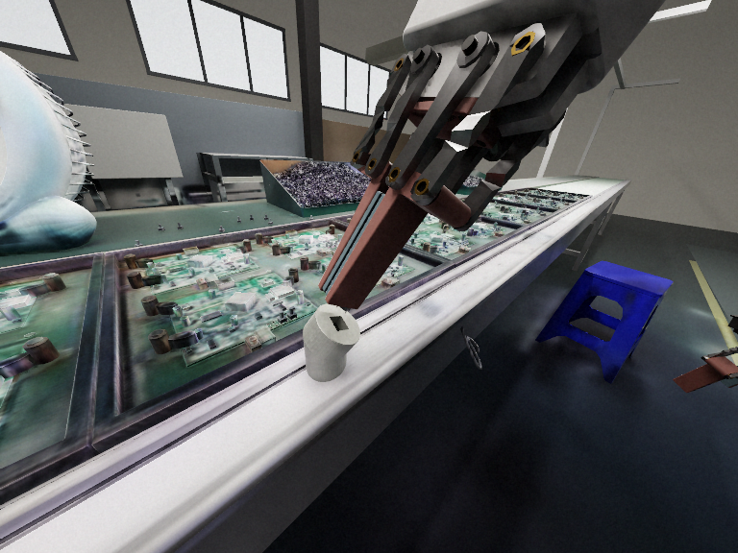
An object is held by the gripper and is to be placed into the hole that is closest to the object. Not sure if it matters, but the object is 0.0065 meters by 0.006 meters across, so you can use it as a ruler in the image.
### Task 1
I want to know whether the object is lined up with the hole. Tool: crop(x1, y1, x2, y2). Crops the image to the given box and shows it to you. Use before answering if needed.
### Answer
crop(280, 270, 380, 370)
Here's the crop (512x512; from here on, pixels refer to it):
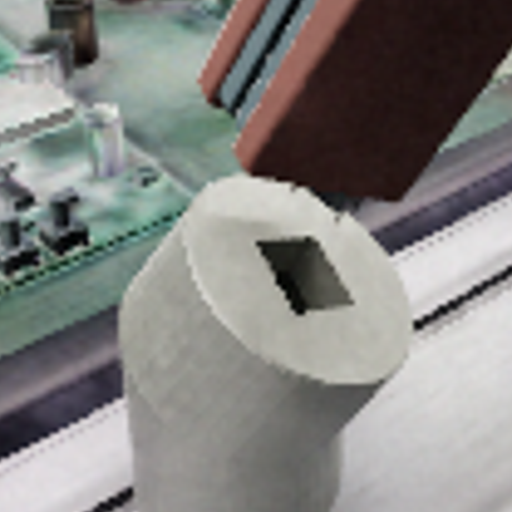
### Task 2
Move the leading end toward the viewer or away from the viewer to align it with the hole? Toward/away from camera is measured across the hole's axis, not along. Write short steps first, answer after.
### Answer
Leading end at [324, 201], hole at [305, 273]
Gap along the axis ≈ 6.2 mm
Pushed straight in, it lands at [295, 236]
Its miss has a component of 22.2 px away from the viewer
Scale that way ≈ 5.2 px/mm
Offset = 22.2 / 5.2 = 4.3 mm
=> toward
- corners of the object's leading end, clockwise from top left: [291, 191], [313, 179], [356, 211], [334, 225]
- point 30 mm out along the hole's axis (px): [458, 92]
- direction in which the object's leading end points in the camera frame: [-0.47, 0.82, 0.34]
